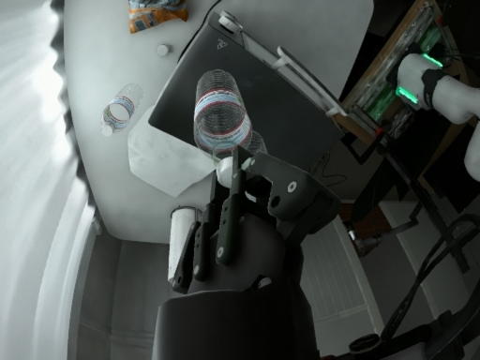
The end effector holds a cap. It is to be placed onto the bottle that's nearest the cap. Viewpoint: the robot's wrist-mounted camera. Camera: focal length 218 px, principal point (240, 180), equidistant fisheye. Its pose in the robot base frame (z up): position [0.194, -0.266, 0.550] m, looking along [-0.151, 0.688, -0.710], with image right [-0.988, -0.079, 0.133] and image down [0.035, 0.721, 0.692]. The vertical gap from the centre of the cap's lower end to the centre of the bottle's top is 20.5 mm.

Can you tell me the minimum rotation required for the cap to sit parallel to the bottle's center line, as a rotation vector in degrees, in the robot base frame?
[1, 1, 0]

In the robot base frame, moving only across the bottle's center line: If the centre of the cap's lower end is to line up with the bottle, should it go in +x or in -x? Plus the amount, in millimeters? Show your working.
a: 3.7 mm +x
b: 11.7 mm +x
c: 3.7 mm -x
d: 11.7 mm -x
Move right ≈ -3.5 mm, along [-0.99, -0.16, 0.00]
Move away from the camera ≈ -1.7 mm, along [-0.16, 0.99, 0.00]
x: -3.5 × -0.99 + -1.7 × -0.16 = 3.7 mm
Answer: a

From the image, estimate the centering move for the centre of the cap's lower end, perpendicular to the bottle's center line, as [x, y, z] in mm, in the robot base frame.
[3.7, -1.1, 0.0]

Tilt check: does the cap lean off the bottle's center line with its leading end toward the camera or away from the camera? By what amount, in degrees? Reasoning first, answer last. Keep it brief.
If it were straight, the cap would be seen about 42° from end-on
It's seen about 43° from end-on
Its back end leans 43 - 42 = 1° away from the camera, so its leading end points toward the camera
Answer: Toward, 1 degree
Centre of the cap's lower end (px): (232, 168)
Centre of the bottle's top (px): (225, 153)
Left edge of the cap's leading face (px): (216, 171)
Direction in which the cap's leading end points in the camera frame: [-0.16, -0.70, 0.69]
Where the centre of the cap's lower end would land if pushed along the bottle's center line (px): (229, 154)
